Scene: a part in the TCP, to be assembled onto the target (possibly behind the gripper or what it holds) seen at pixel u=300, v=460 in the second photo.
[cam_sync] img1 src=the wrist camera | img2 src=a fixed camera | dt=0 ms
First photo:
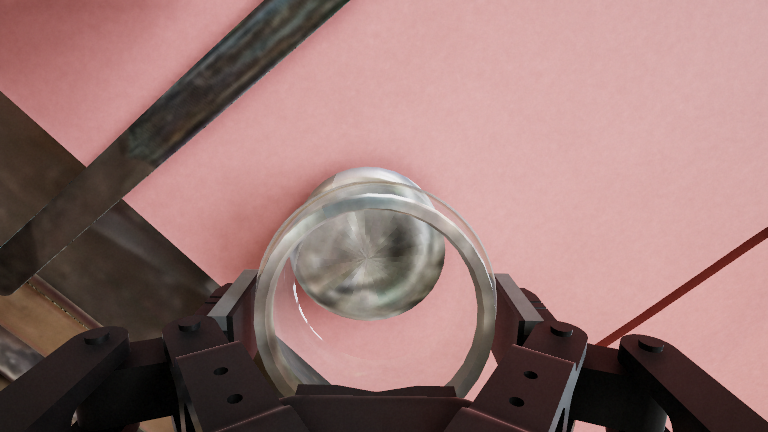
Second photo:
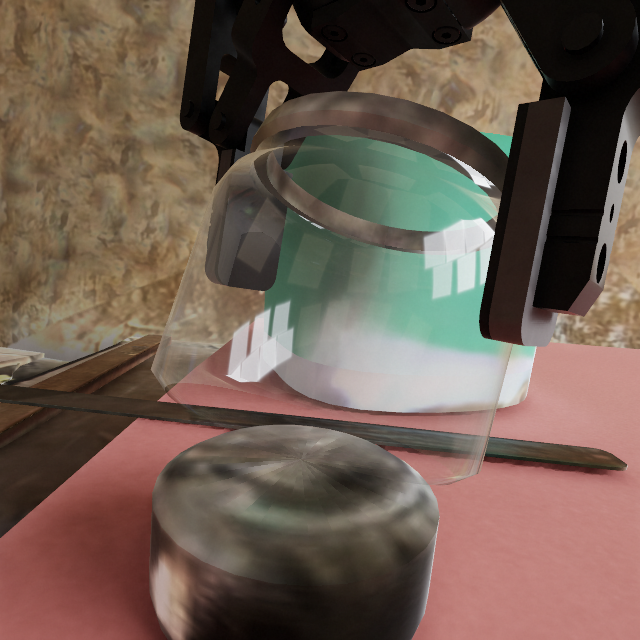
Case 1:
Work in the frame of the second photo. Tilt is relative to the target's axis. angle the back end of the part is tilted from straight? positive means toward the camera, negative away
-13°
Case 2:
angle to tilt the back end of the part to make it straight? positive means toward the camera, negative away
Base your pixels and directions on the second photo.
+13°
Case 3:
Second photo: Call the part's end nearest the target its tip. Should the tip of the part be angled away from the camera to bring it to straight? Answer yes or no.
yes
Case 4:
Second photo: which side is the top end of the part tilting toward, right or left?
right
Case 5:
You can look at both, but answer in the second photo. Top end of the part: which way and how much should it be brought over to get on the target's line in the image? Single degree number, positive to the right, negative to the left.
-12°
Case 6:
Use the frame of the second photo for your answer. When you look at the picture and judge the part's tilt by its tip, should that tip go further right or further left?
The tip should go further right.
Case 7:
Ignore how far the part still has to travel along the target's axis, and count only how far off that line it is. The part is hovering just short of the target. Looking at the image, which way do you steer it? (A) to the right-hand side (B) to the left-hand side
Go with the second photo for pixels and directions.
B
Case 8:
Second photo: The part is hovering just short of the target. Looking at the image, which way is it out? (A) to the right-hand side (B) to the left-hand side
A
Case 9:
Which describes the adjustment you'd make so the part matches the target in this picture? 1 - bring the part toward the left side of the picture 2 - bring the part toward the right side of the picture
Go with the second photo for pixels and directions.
1
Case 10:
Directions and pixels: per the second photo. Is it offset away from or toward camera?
Toward
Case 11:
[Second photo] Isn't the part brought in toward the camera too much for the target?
Yes
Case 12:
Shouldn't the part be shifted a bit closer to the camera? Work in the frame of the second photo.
No
